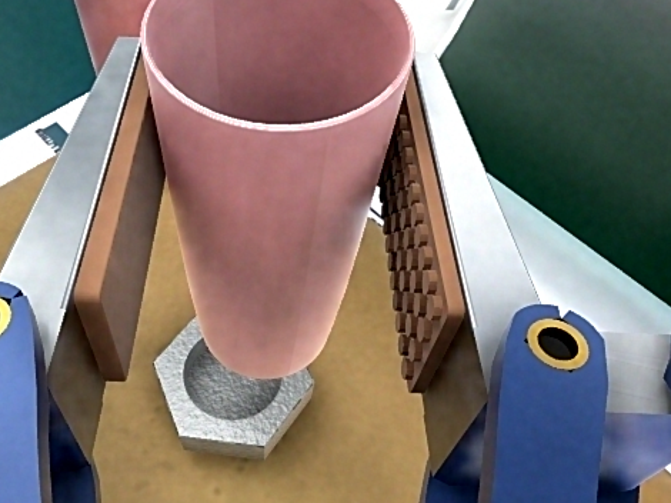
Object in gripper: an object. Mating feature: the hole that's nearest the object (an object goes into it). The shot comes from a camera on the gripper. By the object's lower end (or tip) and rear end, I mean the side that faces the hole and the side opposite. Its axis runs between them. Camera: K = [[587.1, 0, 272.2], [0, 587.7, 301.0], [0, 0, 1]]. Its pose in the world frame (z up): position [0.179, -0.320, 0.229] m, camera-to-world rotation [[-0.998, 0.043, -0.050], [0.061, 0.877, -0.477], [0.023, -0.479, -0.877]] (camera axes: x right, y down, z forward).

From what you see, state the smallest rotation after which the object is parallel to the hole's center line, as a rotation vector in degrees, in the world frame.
[1, 0, 0]
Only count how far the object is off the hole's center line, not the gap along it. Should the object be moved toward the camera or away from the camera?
away from the camera
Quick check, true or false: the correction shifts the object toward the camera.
False
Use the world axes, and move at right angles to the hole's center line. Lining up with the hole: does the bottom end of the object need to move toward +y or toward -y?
-y
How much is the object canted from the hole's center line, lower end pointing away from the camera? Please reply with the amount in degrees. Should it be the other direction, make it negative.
1
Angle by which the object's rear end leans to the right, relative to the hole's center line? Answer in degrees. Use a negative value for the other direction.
0
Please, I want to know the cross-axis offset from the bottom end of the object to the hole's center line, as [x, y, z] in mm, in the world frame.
[11.0, -10.3, 0.0]
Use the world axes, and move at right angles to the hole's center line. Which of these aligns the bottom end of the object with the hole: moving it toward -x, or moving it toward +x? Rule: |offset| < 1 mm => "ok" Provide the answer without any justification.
+x
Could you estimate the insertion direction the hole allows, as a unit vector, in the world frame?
[0.00, 0.00, -1.00]
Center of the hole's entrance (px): (232, 371)
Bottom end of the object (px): (265, 319)
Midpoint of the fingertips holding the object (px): (274, 102)
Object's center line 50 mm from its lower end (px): (270, 210)
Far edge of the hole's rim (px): (231, 327)
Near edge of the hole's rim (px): (234, 420)
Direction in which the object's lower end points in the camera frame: [-0.03, 0.47, 0.88]
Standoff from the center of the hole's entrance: 63 mm
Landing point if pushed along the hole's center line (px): (263, 396)
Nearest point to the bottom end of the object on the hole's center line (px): (224, 288)
